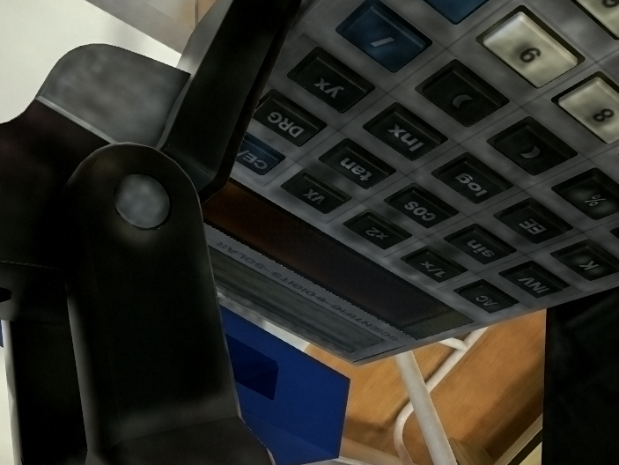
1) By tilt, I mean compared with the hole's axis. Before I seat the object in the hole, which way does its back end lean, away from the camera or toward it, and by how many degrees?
Toward the camera, by 6 degrees.
